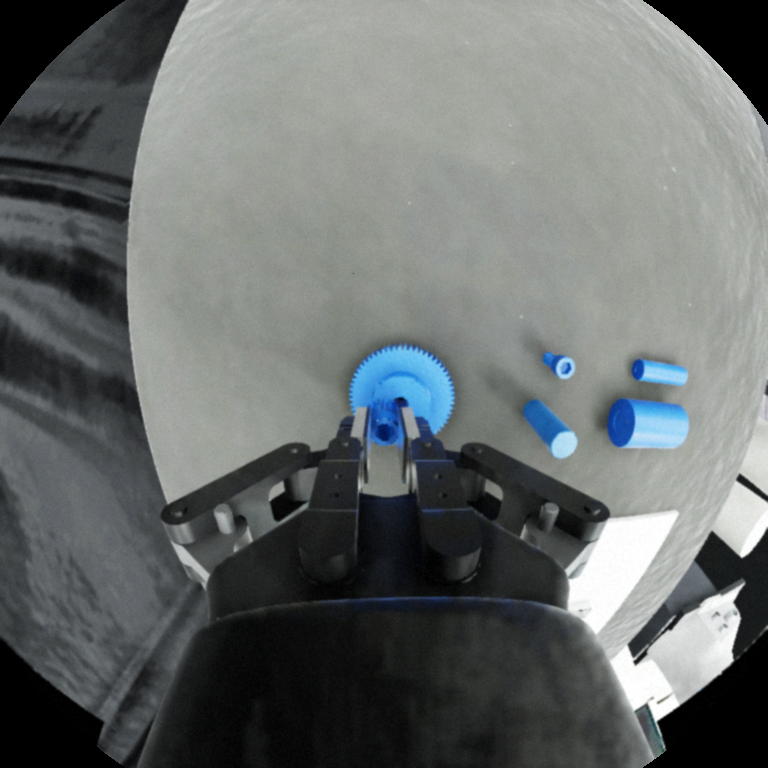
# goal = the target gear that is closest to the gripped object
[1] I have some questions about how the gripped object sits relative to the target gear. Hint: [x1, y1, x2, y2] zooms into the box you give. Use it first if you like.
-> [300, 330, 450, 480]
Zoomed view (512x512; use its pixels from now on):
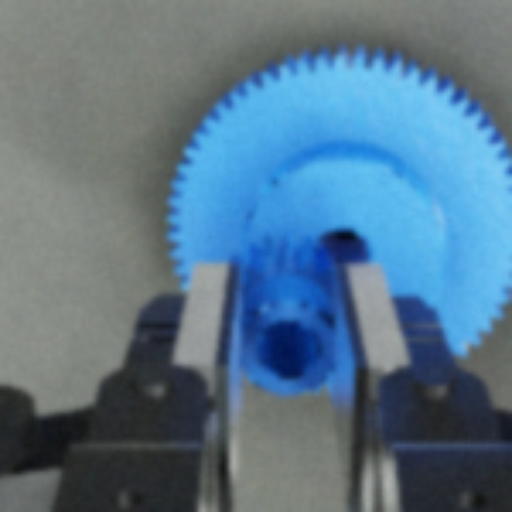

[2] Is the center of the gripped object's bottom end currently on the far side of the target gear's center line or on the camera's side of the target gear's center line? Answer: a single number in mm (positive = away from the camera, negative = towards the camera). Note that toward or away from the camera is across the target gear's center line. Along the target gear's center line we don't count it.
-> 7.9

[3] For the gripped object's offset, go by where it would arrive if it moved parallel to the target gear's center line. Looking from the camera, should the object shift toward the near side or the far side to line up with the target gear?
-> Near side

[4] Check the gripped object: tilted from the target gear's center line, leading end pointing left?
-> yes

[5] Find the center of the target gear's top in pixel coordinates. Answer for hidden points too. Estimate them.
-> [342, 255]

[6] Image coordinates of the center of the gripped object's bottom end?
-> [284, 295]

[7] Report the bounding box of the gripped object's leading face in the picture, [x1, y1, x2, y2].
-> [217, 232, 352, 356]

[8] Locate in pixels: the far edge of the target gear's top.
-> [322, 346]

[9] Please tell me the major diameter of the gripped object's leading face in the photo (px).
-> 135

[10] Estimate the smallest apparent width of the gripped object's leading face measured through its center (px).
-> 124

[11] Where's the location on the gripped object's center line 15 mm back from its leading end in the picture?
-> [287, 335]

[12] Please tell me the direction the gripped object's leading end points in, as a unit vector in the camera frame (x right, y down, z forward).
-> [-0.03, -0.29, 0.96]

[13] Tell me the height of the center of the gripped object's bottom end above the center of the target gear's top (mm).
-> 2.6

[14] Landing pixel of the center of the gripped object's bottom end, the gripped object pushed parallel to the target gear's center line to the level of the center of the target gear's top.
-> [286, 289]

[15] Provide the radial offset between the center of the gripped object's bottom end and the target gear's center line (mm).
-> 11.0
